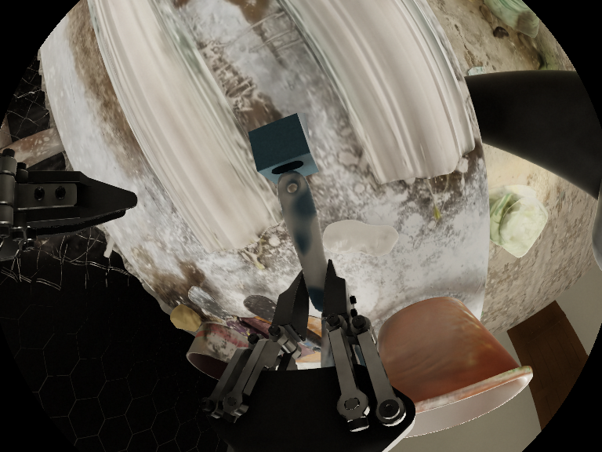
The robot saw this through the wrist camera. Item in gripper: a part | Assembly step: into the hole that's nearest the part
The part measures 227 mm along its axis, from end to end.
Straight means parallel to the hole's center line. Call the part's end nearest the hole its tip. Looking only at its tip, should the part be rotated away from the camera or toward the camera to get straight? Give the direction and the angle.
Toward the camera, 5°
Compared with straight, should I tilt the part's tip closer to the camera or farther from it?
Closer to the camera.
